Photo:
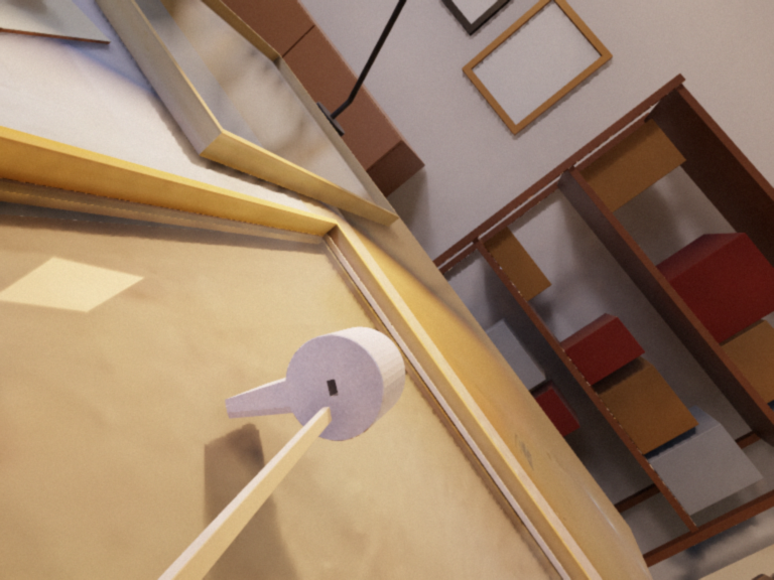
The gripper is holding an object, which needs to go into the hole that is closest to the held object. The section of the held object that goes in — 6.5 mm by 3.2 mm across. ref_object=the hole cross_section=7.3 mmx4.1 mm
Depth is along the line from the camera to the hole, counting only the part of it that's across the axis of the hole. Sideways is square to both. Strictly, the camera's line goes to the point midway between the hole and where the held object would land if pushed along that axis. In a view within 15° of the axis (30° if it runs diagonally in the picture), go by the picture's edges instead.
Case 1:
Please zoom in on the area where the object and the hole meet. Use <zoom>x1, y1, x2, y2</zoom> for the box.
<zoom>270, 350, 380, 460</zoom>
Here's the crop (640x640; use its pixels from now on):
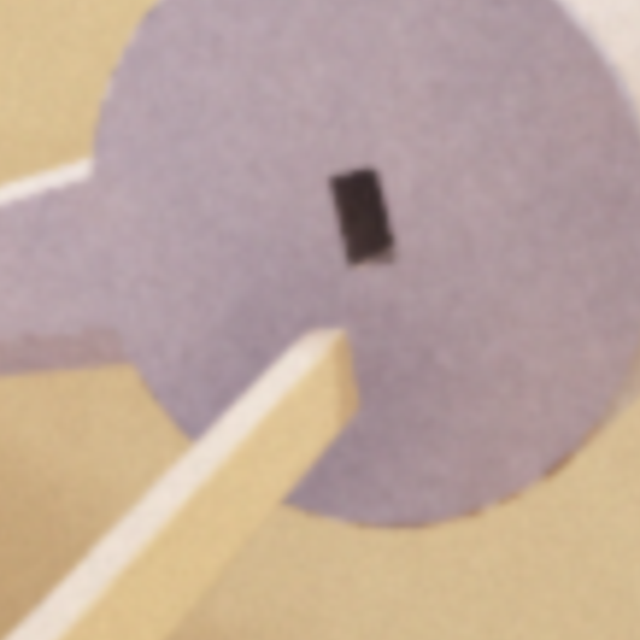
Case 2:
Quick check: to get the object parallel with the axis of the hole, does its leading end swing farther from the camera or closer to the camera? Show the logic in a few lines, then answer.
Leading end at (331, 371)
30 mm back along its center line: (198, 529)
If it were straight, that would be at (122, 507)
The difference has a component of 52.8 px closer to the camera
At about 14.85 px/mm, that's 52.8 / 14.85 = 3.6 mm
Its rear end leans asin(3.6 / 30) = 7° that way, so its leading end points farther from the camera
So: Closer
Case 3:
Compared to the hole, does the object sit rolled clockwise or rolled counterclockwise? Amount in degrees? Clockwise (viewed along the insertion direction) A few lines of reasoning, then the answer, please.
Across its leading end, its midline runs from (323, 330) to (339, 413)
Matched to the hole, that would run from (320, 331) to (342, 412)
So it's rolled about 3° clockwise
So: 3° clockwise
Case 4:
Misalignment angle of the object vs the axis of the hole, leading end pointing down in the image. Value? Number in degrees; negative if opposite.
-6
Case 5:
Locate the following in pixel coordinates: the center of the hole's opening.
(363, 219)
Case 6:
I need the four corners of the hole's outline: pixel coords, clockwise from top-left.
(328, 176), (376, 166), (398, 262), (350, 271)
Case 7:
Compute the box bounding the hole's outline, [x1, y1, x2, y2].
[328, 166, 398, 271]
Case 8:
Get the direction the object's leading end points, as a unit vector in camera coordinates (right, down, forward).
[0.14, -0.05, 0.99]
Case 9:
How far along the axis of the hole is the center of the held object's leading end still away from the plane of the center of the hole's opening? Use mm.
14.8 mm
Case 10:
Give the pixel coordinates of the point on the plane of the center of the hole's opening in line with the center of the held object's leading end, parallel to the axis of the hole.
(413, 319)
